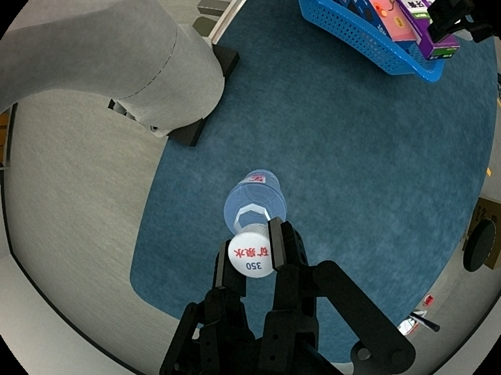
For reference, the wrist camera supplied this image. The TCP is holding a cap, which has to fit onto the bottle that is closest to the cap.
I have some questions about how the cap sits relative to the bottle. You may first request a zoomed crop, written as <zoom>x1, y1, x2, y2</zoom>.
<zoom>200, 180, 310, 290</zoom>
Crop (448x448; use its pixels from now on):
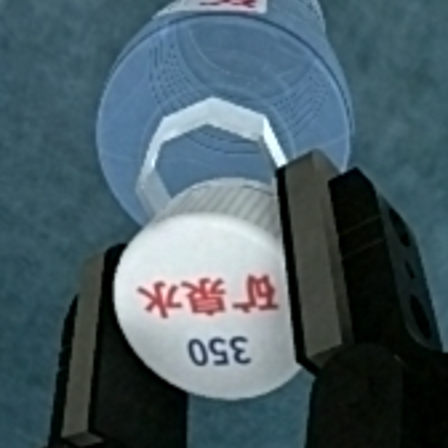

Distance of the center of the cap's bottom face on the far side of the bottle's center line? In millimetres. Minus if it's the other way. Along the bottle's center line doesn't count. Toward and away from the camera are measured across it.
+8

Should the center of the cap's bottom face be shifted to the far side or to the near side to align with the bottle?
Near side

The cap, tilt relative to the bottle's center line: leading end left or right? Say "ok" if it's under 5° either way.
Right

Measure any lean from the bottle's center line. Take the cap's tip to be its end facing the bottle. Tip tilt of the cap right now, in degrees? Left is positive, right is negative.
-13°

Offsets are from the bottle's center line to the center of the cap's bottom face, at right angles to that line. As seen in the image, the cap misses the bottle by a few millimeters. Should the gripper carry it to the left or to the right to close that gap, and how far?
To the left, 8 mm

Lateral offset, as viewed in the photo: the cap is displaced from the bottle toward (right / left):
Right
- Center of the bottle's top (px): (210, 188)
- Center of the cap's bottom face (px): (240, 269)
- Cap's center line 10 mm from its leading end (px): (223, 294)
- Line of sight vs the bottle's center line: 21°
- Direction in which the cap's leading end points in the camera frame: [0.31, -0.15, 0.94]
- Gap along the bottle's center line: 14 mm
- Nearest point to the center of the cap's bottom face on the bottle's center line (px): (203, 217)
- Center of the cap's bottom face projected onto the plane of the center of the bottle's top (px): (244, 236)
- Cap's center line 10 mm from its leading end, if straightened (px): (236, 296)
